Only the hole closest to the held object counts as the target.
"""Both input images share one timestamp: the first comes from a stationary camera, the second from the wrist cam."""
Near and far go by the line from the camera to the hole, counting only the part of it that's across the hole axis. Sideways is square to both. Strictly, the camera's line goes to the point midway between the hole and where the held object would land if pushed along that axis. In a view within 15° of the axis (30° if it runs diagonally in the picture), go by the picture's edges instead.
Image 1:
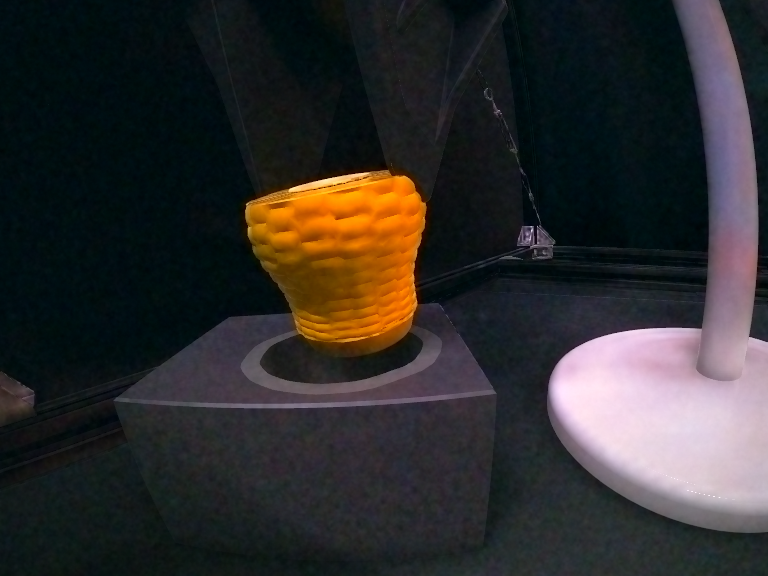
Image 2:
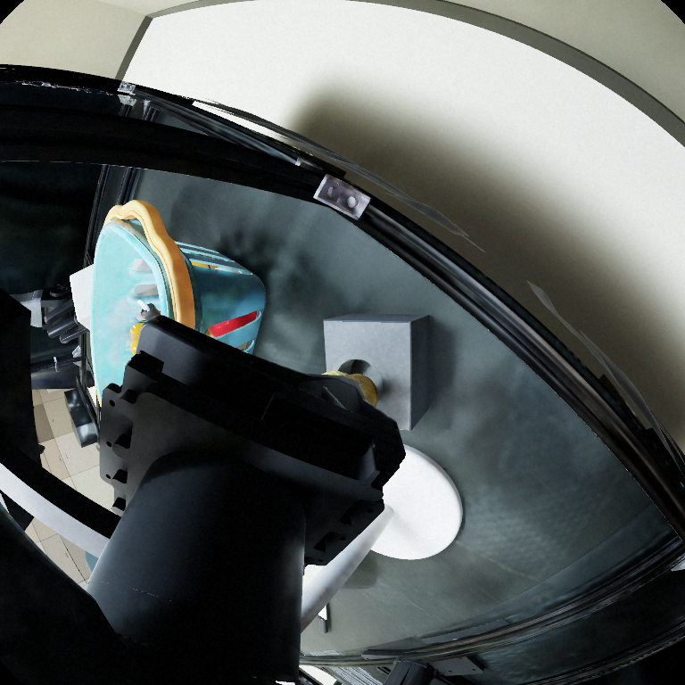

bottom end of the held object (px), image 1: (360, 330)
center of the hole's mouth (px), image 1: (340, 348)
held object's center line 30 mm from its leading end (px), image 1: (334, 207)
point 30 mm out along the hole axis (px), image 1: (327, 216)
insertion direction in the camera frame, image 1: [0.07, 0.98, 0.19]
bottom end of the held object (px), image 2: (363, 393)
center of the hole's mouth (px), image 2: (358, 385)
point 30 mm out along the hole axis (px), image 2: (335, 399)
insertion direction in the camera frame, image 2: [0.52, -0.18, 0.84]
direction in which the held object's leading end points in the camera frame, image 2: [0.67, -0.08, 0.74]
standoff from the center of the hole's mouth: 2.6 mm
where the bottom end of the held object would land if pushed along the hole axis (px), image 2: (365, 392)
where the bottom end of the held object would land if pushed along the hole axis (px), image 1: (361, 340)
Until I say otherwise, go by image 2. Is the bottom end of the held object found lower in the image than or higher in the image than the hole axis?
lower
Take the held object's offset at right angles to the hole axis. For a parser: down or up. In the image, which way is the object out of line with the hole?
down
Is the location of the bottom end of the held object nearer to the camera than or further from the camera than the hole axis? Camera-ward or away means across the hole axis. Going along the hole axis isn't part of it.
nearer
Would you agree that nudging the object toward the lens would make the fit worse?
Yes
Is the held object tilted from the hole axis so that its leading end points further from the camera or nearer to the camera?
nearer
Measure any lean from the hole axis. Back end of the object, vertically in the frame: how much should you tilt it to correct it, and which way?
11°, down
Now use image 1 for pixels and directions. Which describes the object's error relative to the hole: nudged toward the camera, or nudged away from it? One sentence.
It's nudged away from the camera.
